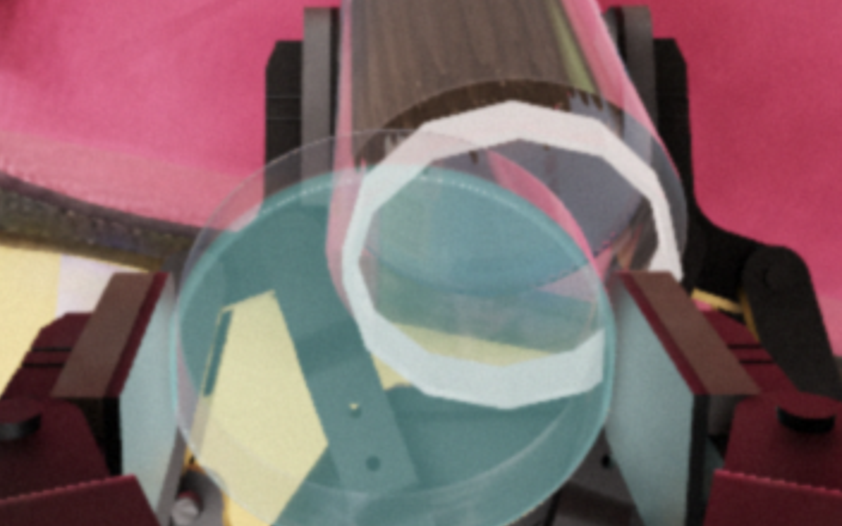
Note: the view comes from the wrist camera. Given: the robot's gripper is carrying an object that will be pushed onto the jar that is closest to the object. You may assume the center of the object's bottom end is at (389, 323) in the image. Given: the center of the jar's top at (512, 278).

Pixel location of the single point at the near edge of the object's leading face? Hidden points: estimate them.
(361, 129)
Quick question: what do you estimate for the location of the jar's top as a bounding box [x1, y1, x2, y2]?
[345, 131, 678, 409]
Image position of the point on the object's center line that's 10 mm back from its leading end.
(392, 366)
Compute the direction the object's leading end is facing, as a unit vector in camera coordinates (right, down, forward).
[-0.02, -0.36, 0.93]
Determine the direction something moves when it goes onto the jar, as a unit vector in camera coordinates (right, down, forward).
[-0.02, -0.45, 0.89]
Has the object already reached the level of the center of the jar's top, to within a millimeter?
no
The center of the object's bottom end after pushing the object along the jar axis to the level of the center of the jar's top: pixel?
(386, 249)
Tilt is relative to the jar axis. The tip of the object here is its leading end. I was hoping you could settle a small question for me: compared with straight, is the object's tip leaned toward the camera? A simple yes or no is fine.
No
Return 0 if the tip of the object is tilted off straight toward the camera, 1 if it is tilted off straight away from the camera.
1
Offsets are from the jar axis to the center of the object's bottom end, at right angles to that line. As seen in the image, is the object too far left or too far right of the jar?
Too far left
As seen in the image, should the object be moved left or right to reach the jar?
Right
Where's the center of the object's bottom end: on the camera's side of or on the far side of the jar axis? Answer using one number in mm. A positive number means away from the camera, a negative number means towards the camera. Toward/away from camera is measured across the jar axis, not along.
-7.3
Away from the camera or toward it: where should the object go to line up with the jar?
Away from it
